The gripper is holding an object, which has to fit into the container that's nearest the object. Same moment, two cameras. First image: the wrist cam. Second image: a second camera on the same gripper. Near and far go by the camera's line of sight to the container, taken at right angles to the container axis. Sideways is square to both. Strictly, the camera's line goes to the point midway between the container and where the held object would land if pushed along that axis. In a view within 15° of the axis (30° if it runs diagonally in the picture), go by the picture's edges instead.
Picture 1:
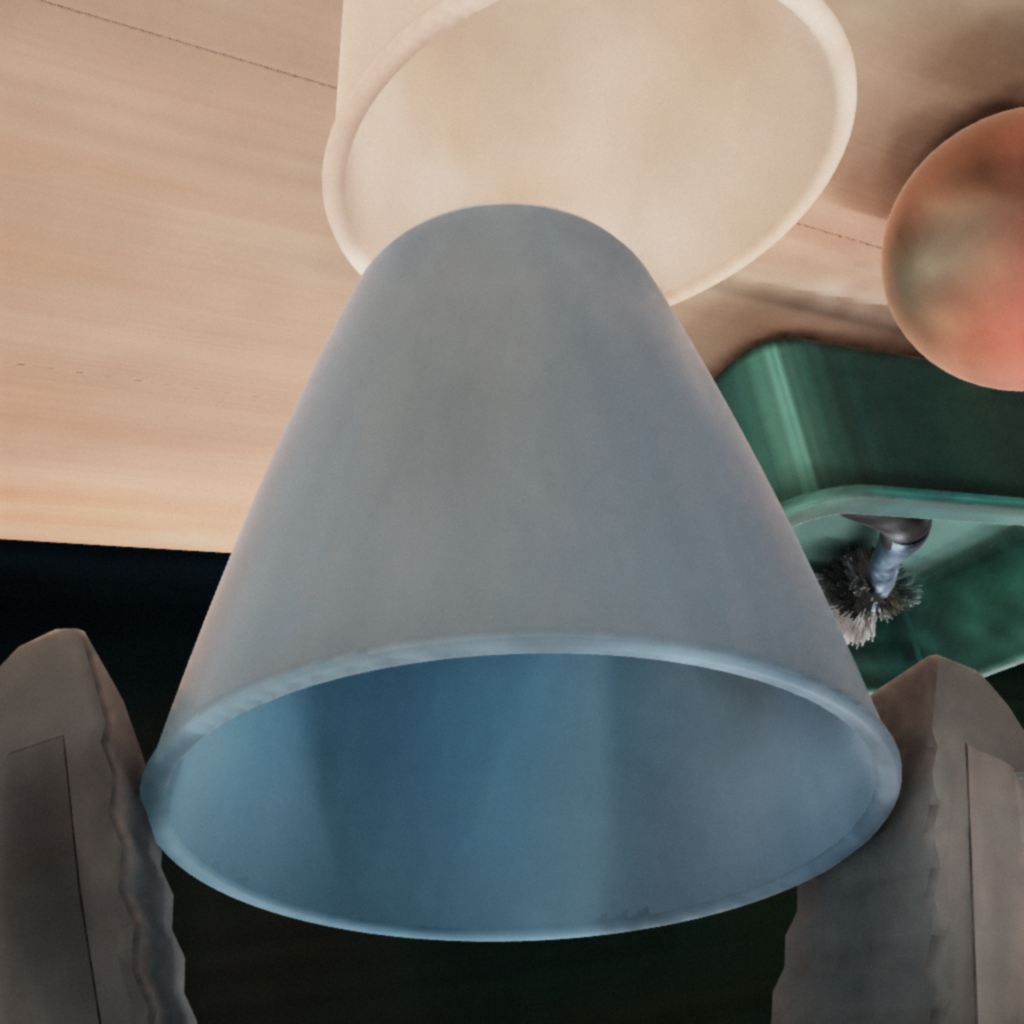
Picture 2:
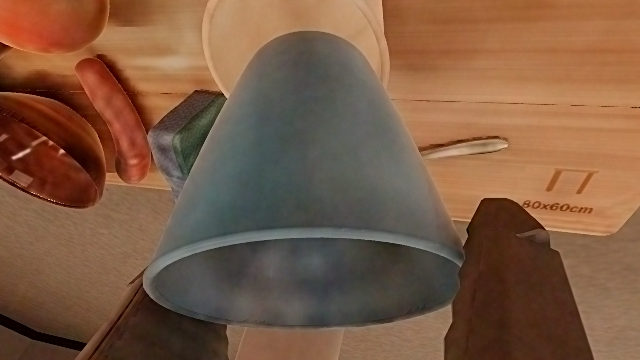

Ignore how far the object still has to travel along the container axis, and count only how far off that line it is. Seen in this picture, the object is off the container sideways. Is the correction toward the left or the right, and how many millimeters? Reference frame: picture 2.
Toward the left, 9.2 mm
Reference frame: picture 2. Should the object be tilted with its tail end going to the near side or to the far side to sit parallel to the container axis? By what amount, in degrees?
1 degree to the near side
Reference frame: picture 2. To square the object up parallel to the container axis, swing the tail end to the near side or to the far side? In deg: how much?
1 degree to the near side
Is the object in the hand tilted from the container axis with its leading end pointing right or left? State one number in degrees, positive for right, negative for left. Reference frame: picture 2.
-16
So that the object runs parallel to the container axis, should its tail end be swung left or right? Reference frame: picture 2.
Left
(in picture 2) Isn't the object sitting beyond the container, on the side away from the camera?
No
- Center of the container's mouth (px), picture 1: (589, 186)
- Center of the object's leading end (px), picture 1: (504, 325)
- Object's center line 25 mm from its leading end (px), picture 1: (508, 444)
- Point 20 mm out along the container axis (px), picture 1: (611, 283)
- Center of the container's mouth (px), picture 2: (292, 68)
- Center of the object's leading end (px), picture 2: (309, 83)
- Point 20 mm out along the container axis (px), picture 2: (279, 93)
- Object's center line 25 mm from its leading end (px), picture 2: (310, 132)
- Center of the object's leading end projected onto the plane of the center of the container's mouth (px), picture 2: (323, 51)
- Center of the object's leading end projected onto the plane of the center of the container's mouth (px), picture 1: (482, 198)
